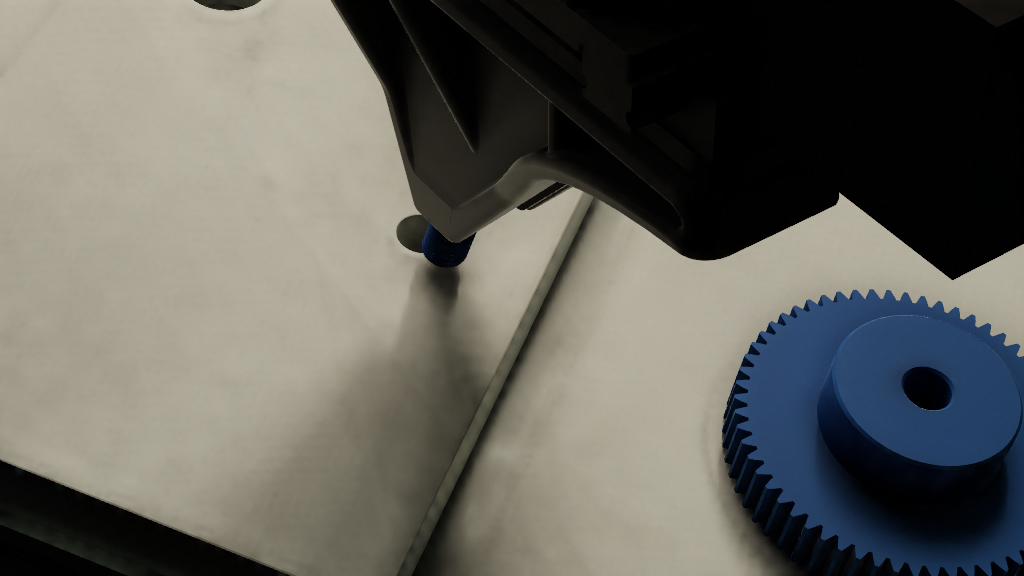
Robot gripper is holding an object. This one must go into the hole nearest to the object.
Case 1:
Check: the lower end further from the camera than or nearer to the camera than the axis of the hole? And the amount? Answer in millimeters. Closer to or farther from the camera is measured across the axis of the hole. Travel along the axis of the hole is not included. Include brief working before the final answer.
Lower end at (444,249), hole at (421,233)
Gap along the axis ≈ 3.2 mm
Pushed straight in, it lands at (442,261)
Its miss has a component of 23.8 px nearer to the camera
Scale that way ≈ 4.21 px/mm
Offset = 23.8 / 4.21 = 5.7 mm
So: nearer, 5.7 mm
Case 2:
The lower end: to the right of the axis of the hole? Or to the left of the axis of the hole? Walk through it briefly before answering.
Lower end at (444,249), hole at (421,233)
Gap along the axis ≈ 3.2 mm
Pushed straight in, it lands at (442,261)
Its miss has a component of 24.7 px to the right
Scale that way ≈ 5.67 px/mm
Offset = 24.7 / 5.67 = 4.4 mm
So: right
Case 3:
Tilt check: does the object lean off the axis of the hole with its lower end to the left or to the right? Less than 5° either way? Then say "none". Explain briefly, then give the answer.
Lower end at (444,249)
10 mm back along its center line: (457,217)
If it were straight, that would be at (451,210)
The difference has a component of 6.9 px to the right
At about 5.86 px/mm, that's 6.9 / 5.86 = 1.2 mm
Its upper end leans asin(1.2 / 10) = 7° that way, so its lower end points to the left
So: left
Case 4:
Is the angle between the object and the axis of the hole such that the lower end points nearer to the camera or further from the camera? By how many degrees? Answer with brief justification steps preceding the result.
Lower end at (444,249)
10 mm back along its center line: (457,217)
If it were straight, that would be at (451,210)
The difference has a component of 5.0 px nearer to the camera
At about 4.28 px/mm, that's 5.0 / 4.28 = 1.2 mm
Its upper end leans asin(1.2 / 10) = 7° that way, so its lower end points further from the camera
So: further, 7°
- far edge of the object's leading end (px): (447,230)
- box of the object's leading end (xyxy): [421, 229, 466, 268]
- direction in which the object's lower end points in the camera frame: [-0.25, 0.53, 0.81]
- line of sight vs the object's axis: 36°
